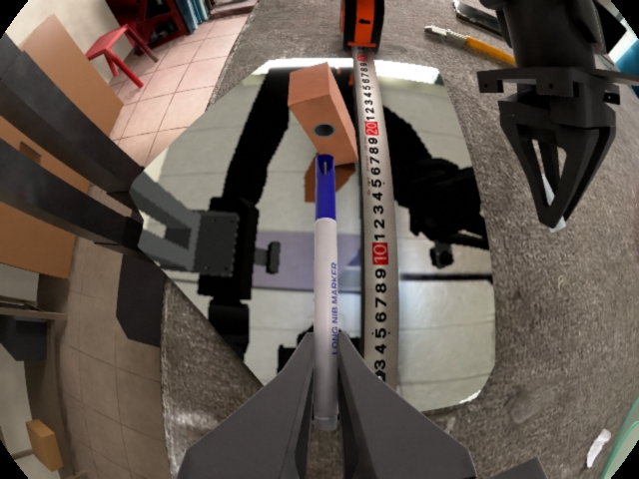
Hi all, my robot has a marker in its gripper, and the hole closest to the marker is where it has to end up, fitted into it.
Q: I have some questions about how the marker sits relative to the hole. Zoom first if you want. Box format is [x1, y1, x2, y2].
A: [270, 100, 400, 230]
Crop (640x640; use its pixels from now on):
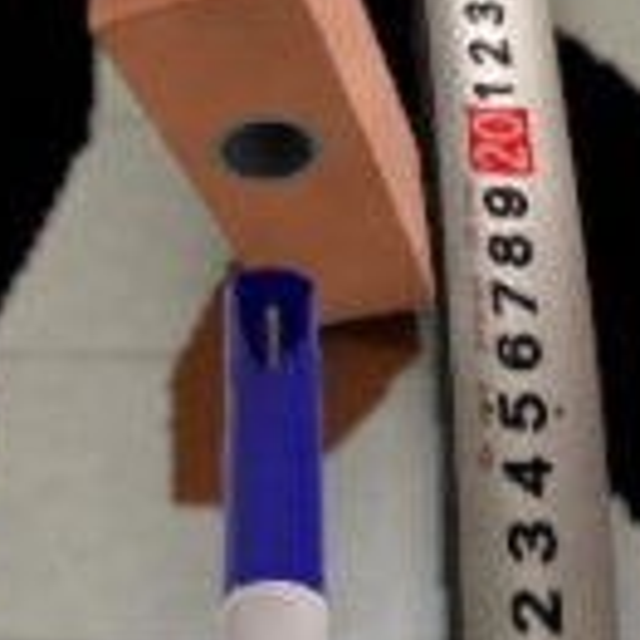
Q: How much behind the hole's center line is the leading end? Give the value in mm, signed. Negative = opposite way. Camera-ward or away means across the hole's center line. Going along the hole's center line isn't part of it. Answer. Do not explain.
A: 3.9
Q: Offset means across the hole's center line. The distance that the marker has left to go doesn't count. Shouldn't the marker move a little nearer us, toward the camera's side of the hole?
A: Yes
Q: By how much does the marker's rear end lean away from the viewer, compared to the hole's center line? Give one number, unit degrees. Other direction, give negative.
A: -6
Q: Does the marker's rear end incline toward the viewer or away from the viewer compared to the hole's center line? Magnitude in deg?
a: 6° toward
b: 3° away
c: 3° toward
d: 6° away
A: a
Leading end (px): x=271, y=294
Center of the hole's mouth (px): x=267, y=151
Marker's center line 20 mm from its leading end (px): x=272, y=444
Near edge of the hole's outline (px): x=265, y=121
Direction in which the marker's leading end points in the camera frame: [0.00, -0.93, 0.36]
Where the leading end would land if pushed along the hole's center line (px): x=266, y=171
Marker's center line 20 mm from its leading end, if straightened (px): x=277, y=454
